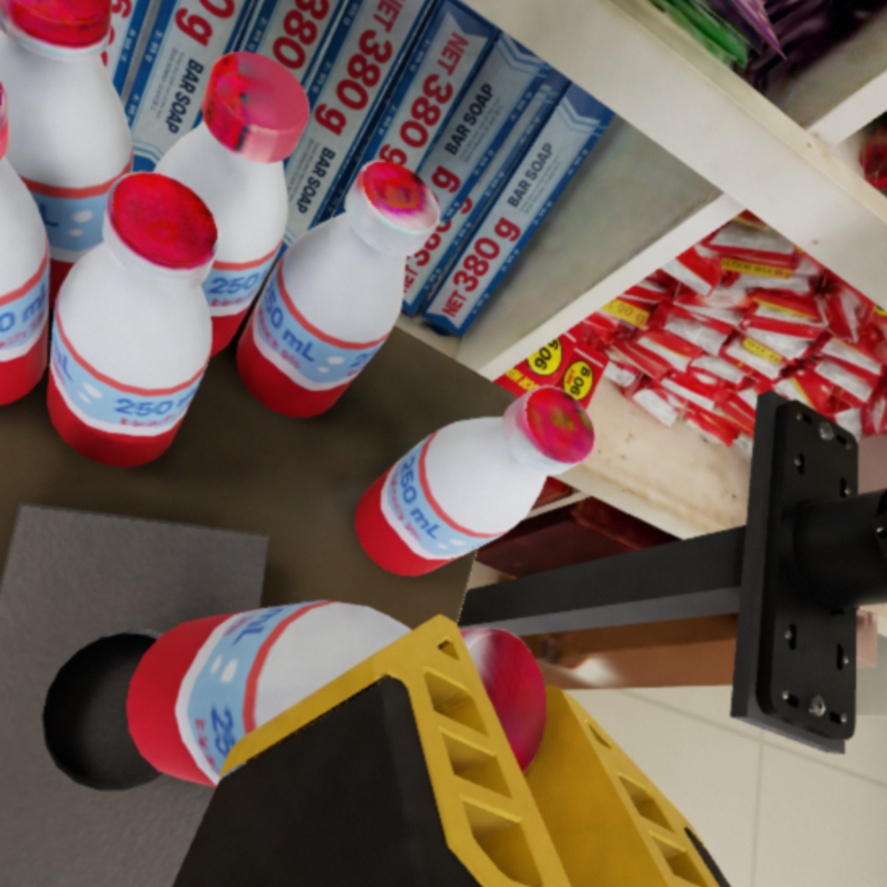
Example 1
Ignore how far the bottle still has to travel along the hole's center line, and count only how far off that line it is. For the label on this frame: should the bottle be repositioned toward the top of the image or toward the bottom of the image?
Bottom
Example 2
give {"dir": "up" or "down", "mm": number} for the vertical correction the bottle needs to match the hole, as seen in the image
{"dir": "down", "mm": 3.4}
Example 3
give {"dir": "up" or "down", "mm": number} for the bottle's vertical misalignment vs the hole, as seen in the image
{"dir": "up", "mm": 3.4}
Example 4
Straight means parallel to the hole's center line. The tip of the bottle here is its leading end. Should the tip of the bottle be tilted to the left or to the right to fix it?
The tip should be tilted to the right.
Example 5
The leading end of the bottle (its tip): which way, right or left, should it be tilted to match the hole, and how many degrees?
Right, 13°
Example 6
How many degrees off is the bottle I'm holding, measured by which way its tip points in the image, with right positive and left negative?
-13°
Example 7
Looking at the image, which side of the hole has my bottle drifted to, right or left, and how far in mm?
Right, 18.9 mm
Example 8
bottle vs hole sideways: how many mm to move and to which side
18.9 mm, left
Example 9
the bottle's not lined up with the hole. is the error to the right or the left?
to the right
